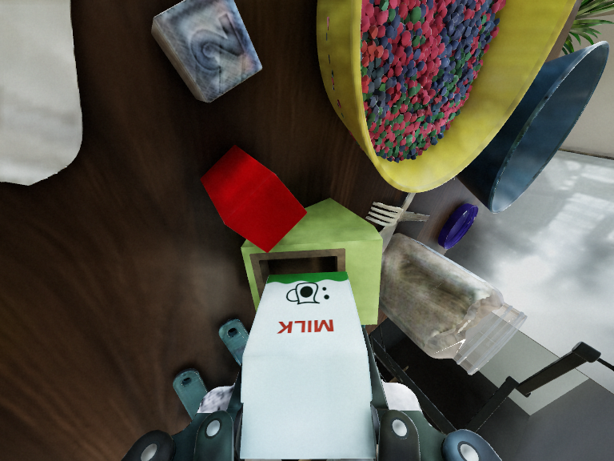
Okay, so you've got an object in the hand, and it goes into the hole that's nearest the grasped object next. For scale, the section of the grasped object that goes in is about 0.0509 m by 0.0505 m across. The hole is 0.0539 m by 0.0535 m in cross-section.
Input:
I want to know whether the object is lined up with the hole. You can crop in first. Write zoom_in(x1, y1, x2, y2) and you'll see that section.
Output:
zoom_in(160, 121, 500, 461)
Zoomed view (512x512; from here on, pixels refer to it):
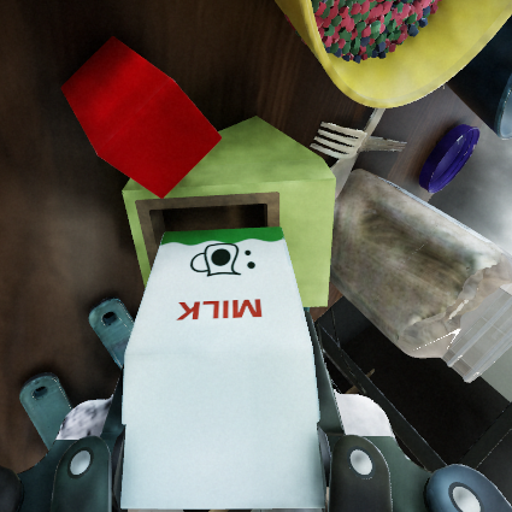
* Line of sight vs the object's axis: 44°
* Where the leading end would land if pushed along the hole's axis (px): (226, 258)
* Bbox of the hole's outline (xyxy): [148, 203, 270, 298]
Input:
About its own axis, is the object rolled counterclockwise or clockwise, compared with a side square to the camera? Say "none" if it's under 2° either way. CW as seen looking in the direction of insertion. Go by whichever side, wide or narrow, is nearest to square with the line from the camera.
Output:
Counterclockwise
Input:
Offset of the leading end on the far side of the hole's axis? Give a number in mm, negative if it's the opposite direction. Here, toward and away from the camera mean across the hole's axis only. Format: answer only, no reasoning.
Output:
2.1
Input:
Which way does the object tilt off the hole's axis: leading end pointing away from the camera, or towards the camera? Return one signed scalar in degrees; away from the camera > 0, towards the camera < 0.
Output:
-1
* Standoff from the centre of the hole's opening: 9.9 mm
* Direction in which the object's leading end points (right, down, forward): [0.03, -0.43, 0.90]
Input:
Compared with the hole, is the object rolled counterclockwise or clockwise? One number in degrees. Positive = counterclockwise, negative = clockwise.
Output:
0
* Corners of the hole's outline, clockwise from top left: (148, 209), (267, 203), (270, 294), (166, 298)
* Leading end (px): (226, 273)
